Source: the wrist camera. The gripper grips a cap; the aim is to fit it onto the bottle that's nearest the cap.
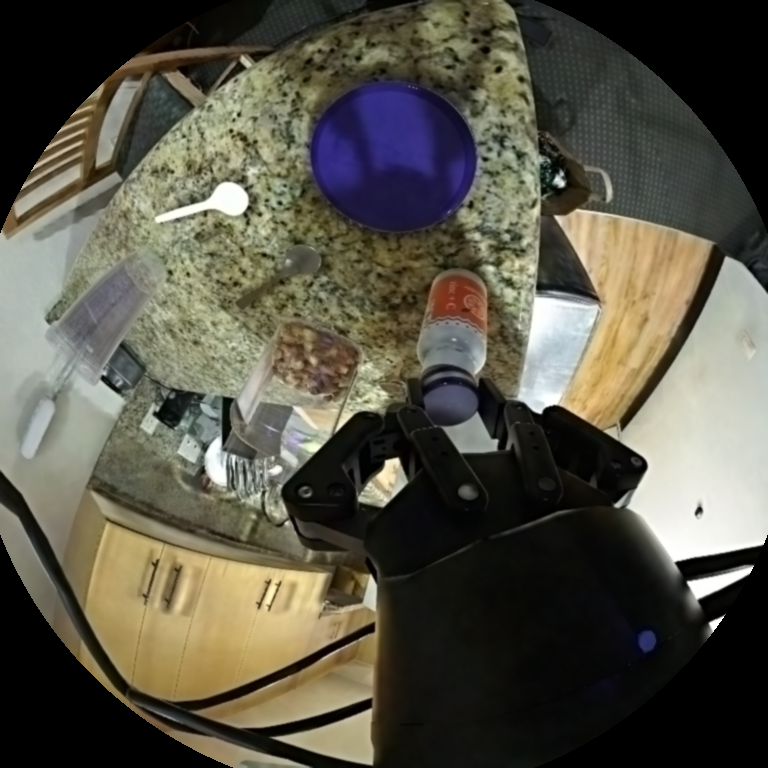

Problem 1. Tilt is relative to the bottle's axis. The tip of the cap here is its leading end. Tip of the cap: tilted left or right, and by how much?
Left by 13°
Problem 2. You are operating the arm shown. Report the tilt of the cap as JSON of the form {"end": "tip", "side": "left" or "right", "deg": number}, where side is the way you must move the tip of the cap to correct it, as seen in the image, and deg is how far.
{"end": "tip", "side": "right", "deg": 13}
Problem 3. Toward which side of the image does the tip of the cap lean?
Left
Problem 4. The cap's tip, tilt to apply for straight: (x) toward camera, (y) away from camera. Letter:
x
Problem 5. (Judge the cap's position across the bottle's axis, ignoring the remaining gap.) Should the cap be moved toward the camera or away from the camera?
away from the camera
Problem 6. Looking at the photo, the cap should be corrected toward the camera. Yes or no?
No
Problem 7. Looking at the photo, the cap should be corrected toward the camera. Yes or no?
No
